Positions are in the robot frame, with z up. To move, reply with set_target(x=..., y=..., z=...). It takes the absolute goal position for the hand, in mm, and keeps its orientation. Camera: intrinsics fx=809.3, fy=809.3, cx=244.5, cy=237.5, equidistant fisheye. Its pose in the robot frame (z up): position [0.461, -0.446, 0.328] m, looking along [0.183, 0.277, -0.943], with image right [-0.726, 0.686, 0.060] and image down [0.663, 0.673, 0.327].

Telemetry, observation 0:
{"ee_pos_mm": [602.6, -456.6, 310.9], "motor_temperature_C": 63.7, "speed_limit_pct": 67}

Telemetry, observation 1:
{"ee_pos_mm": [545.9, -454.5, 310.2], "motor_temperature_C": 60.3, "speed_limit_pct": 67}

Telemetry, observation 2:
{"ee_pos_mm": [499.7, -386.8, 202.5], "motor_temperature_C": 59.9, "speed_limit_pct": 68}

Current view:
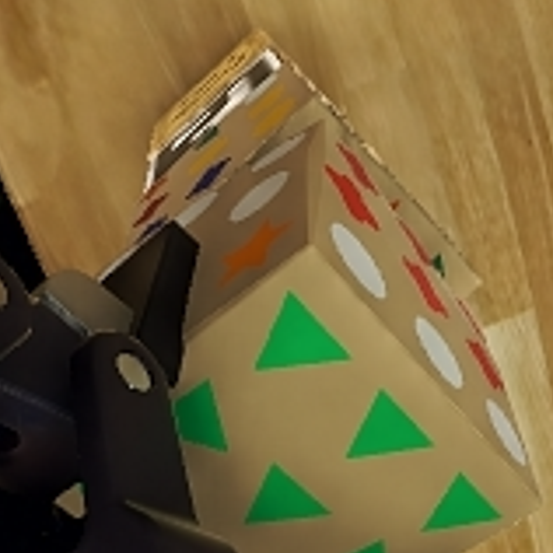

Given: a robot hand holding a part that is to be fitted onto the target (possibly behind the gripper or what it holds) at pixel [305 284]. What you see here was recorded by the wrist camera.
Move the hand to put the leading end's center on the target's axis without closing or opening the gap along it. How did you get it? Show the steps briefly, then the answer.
Now at [499.7, -386.8, 202.5]
Move by [-3.5, 2.5, 0.0]
x: 499.7 - 3.5 = 496.2
y: -386.8 + 2.5 = -384.3
z: 202.5 + 0.0 = 202.5
Final answer: set_target(x=496.2, y=-384.3, z=202.5)
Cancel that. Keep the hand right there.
set_target(x=499.7, y=-386.8, z=202.5)
